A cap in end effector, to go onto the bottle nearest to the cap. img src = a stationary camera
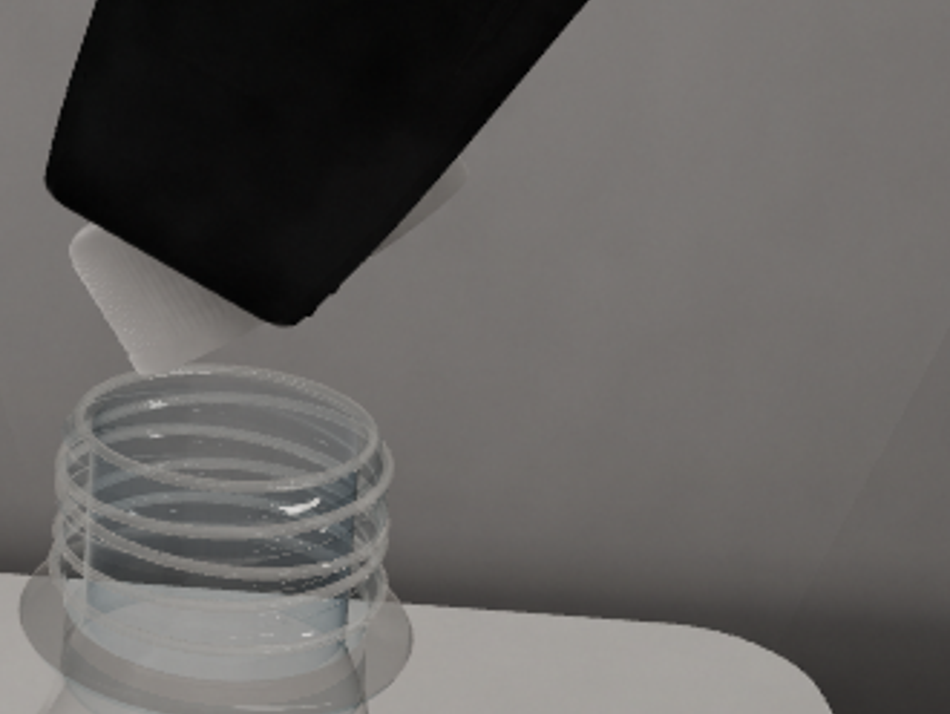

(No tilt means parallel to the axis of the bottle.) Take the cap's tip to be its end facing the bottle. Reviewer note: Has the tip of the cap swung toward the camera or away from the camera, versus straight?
The tip has swung 11° toward the camera.

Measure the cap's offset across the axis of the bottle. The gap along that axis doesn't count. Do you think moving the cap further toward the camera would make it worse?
No

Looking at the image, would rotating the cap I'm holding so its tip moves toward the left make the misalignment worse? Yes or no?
No

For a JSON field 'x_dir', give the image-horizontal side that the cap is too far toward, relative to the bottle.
right
